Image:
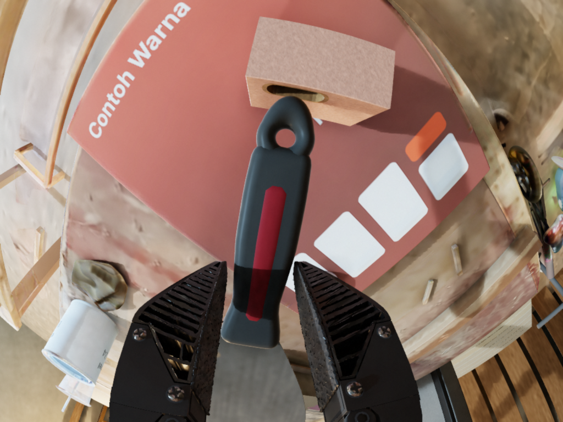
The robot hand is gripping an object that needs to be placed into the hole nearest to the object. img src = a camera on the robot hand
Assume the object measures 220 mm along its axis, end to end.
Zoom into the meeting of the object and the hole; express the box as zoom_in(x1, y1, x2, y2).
zoom_in(170, 20, 450, 300)
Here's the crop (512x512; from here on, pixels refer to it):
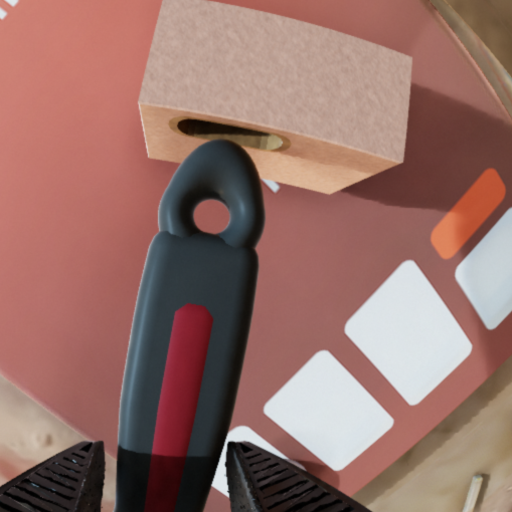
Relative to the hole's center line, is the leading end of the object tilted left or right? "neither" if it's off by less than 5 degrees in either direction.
neither
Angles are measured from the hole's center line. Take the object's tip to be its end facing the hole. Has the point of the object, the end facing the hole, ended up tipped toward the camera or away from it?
Away from it
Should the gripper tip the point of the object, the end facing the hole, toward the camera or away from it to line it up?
Toward the camera
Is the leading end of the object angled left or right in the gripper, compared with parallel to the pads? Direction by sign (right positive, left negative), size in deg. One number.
8
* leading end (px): [226, 140]
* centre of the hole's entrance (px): [229, 134]
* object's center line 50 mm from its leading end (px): [191, 330]
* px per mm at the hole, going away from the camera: 1.1
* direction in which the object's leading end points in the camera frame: [0.18, -0.98, -0.11]
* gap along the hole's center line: 2.3 mm
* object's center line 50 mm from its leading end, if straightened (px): [192, 330]
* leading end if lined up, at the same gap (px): [228, 142]
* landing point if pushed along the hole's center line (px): [227, 132]
